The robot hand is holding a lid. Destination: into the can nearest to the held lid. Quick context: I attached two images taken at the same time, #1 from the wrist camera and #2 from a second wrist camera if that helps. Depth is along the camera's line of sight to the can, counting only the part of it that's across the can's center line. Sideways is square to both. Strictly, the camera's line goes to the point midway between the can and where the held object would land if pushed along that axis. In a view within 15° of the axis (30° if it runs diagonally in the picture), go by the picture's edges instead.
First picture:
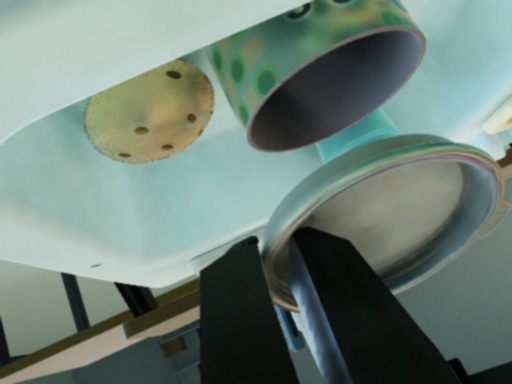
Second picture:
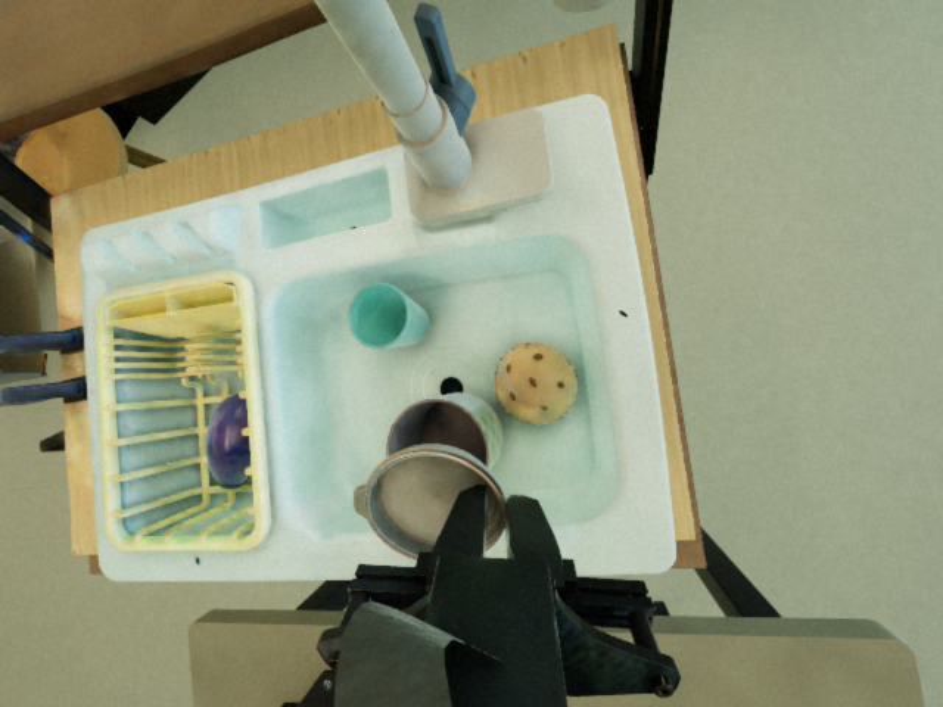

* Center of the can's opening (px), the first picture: (334, 100)
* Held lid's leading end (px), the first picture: (366, 220)
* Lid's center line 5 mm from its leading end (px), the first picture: (374, 234)
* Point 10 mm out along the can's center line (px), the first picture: (349, 125)
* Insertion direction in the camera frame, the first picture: [-0.40, -0.87, 0.29]
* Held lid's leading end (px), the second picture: (437, 496)
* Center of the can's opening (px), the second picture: (436, 452)
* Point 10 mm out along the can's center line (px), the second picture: (430, 456)
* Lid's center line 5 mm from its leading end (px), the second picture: (435, 504)
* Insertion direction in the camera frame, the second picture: [0.22, 0.03, 0.97]
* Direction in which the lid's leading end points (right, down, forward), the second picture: [0.08, -0.36, 0.93]
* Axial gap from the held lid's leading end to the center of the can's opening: 41 mm
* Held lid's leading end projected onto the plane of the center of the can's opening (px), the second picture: (459, 471)
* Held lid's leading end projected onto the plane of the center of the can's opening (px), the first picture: (300, 97)

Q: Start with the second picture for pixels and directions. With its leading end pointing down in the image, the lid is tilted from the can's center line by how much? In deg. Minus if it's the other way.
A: -23

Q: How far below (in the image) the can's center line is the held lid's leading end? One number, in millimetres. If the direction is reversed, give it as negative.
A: 10

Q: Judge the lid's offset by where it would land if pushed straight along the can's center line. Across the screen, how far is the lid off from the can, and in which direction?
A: 14 mm to the right

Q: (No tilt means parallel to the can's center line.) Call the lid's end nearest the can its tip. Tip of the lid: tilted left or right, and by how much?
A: Left by 7°

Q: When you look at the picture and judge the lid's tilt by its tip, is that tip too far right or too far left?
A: The tip is too far left.

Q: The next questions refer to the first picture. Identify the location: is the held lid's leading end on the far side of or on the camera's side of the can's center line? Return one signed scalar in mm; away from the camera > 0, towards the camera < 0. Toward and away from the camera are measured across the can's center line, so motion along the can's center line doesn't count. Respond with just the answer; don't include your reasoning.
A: -15

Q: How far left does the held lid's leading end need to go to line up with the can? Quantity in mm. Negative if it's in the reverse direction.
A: -9

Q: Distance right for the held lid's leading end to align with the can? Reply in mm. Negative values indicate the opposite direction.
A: 9
